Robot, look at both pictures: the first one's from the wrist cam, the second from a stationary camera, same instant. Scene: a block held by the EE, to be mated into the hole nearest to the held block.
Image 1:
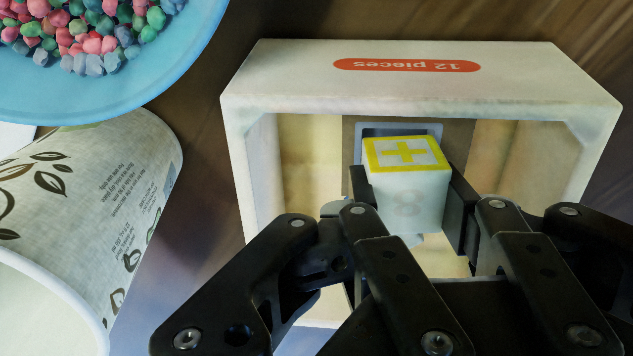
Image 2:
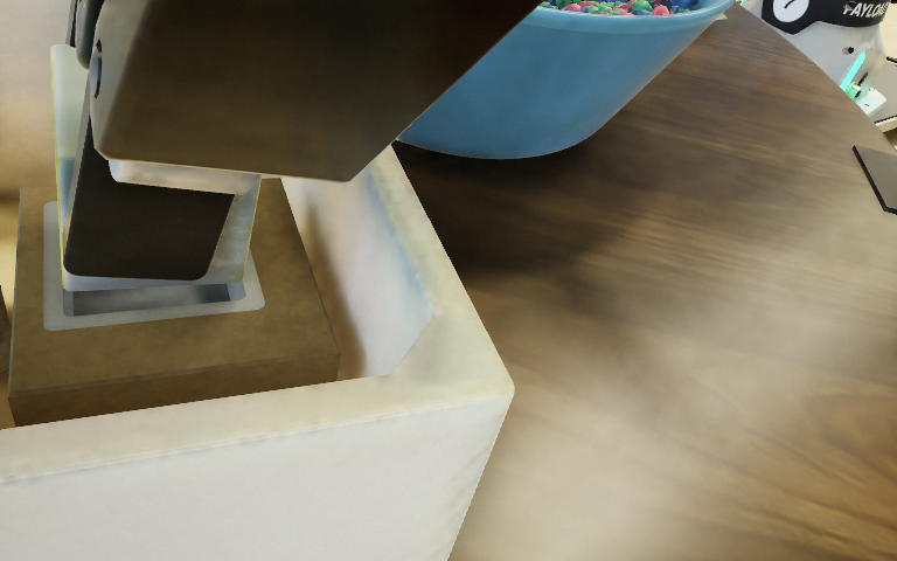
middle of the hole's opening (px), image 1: [395, 158]
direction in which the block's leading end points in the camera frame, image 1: [-0.01, -0.54, 0.84]
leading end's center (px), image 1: [394, 165]
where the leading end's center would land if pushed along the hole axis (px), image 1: [394, 158]
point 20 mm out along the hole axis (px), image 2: [144, 164]
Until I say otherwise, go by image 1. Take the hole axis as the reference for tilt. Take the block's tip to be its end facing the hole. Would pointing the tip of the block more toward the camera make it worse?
No
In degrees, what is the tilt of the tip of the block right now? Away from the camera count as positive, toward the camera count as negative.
+3°
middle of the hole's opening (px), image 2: [151, 253]
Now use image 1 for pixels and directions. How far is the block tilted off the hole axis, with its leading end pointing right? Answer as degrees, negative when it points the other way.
-7
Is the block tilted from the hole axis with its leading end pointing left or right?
left
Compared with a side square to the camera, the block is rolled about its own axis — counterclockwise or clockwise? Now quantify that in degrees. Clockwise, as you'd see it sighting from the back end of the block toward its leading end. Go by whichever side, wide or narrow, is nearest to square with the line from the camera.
clockwise, 19°
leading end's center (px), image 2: [149, 230]
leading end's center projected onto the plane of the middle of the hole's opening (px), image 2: [150, 251]
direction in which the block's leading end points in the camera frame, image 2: [-0.29, 0.66, 0.69]
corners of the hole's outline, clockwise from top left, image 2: [61, 209], [223, 201], [247, 299], [61, 317]
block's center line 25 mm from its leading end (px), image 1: [406, 199]
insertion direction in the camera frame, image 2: [-0.19, 0.74, 0.64]
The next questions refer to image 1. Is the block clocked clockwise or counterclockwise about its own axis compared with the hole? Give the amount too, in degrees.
counterclockwise, 1°
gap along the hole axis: 5.3 mm
